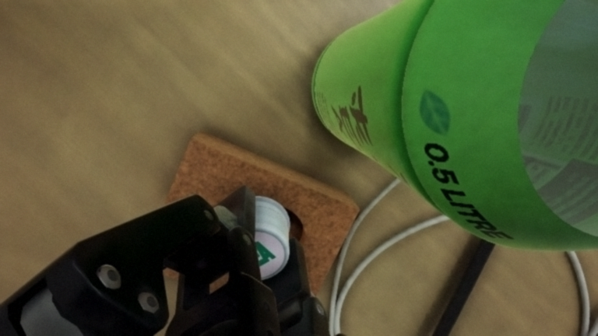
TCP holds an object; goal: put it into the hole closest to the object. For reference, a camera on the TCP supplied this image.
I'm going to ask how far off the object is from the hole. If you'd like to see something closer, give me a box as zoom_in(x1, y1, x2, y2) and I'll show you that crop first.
zoom_in(140, 120, 330, 310)
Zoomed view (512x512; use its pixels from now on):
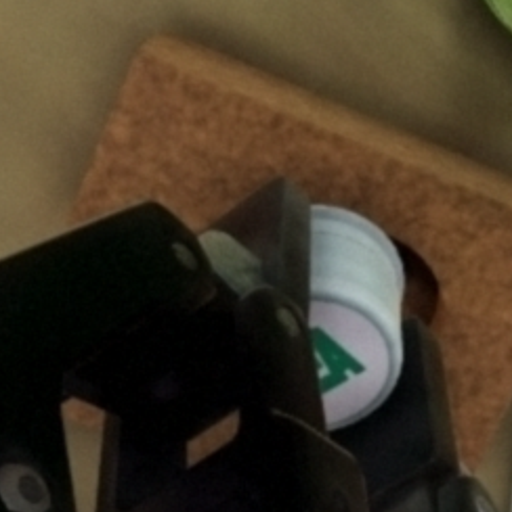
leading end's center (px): [313, 282]
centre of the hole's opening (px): [350, 319]
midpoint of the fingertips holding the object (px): [319, 286]
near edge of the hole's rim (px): [350, 228]
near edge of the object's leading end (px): [313, 204]
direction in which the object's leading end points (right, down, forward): [-0.08, -0.43, 0.90]
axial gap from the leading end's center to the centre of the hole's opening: 15.7 mm
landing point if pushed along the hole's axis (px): [315, 253]
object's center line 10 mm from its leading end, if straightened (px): [312, 303]
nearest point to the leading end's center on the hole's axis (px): [351, 353]
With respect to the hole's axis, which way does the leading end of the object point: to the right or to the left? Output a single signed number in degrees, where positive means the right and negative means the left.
0
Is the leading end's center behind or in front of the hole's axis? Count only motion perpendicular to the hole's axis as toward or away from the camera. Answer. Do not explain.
in front
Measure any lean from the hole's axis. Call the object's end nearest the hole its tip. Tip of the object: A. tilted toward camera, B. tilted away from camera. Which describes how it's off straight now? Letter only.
A
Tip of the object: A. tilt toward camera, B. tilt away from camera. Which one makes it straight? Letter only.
B
